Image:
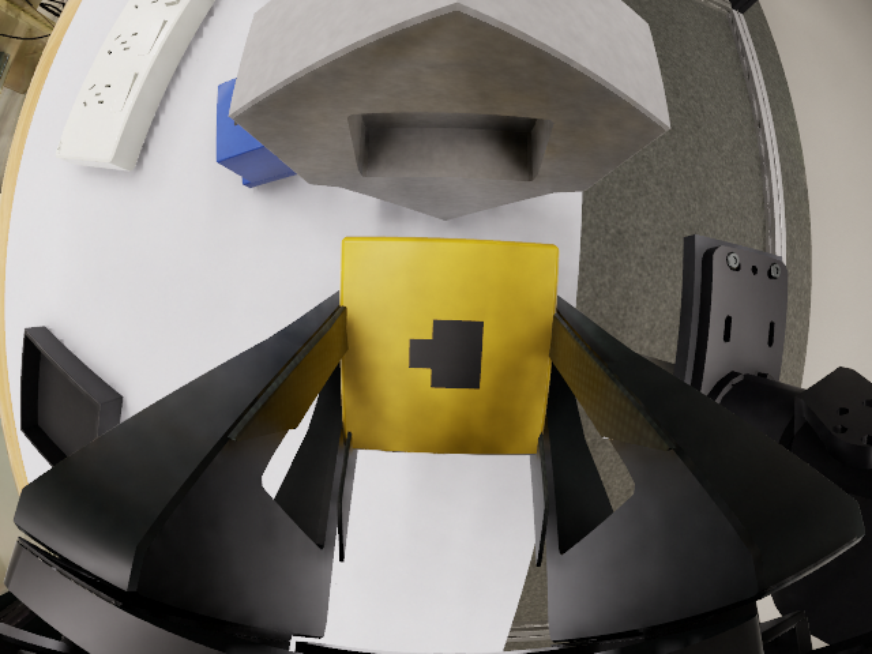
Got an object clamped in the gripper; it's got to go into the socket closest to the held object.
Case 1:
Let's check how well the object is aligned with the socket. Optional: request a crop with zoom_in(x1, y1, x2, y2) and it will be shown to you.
zoom_in(240, 0, 780, 540)
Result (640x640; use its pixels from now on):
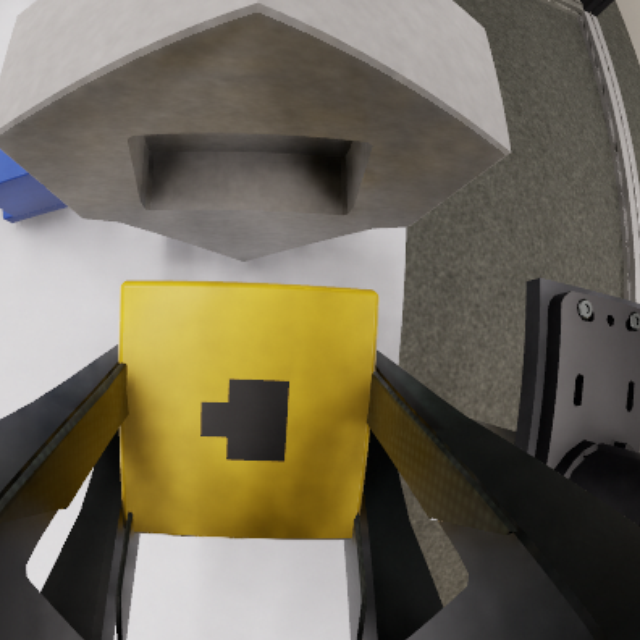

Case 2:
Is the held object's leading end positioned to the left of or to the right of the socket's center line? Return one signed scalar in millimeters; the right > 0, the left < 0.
0.5

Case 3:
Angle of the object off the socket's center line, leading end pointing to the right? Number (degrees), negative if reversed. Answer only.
1

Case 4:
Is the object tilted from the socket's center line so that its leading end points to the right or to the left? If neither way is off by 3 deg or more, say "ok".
ok

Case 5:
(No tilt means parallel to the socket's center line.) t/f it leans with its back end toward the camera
false

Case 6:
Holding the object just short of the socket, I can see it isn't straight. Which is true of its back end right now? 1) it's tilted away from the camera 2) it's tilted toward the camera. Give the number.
1

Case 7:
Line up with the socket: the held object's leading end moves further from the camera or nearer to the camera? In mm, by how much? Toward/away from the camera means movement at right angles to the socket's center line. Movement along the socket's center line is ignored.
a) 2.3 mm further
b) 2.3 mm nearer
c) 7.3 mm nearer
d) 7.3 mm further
a
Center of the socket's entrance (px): (248, 179)
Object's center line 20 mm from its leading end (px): (244, 383)
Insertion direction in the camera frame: [0.02, -1.00, -0.07]
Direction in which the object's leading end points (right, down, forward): [0.03, -0.99, -0.16]
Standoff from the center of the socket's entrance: 25.7 mm
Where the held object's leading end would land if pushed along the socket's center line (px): (250, 175)
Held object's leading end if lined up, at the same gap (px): (246, 290)
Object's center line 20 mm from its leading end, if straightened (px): (245, 383)
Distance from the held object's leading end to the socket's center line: 2.4 mm
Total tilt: 5 deg
